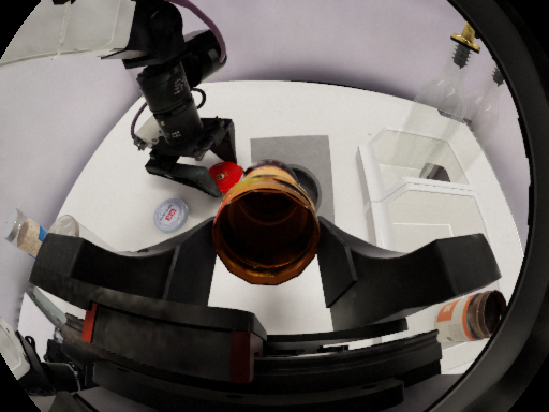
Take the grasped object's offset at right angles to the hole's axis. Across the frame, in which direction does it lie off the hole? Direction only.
left

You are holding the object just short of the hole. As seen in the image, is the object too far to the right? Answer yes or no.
No

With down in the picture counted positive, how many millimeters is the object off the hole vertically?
-10.0 mm

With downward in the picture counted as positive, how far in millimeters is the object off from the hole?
-10.0 mm

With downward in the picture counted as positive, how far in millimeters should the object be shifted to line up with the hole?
+10.0 mm

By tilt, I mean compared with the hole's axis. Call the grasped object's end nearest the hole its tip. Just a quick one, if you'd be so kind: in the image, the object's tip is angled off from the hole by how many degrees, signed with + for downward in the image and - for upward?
-15°

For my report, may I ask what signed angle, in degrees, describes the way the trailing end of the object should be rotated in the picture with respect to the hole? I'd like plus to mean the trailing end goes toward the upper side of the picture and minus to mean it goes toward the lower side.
+15°
